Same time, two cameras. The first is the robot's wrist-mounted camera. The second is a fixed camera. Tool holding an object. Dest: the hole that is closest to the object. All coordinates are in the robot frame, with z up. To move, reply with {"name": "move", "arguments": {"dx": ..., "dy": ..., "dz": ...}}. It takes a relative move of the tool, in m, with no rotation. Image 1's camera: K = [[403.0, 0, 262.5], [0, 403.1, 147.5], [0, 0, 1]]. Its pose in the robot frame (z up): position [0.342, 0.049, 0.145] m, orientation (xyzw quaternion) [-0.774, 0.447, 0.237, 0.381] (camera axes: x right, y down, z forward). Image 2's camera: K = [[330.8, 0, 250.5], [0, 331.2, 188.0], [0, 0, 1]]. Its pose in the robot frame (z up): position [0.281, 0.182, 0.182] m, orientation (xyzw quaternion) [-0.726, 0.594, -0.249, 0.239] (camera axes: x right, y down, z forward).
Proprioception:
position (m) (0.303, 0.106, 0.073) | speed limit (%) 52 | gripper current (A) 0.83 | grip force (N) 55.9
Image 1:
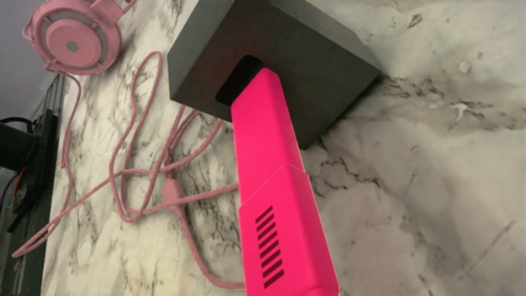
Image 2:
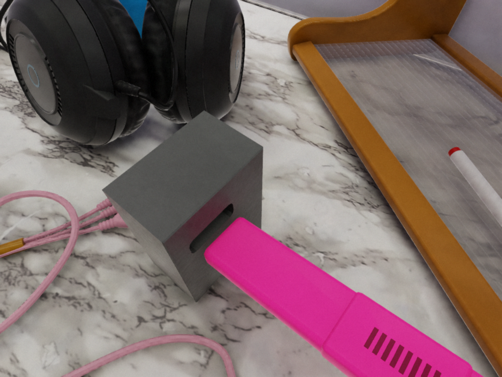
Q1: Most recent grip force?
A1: 55.9 N
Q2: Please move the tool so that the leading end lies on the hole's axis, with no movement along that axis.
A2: {"name": "move", "arguments": {"dx": -0.002, "dy": 0.001, "dz": 0.006}}
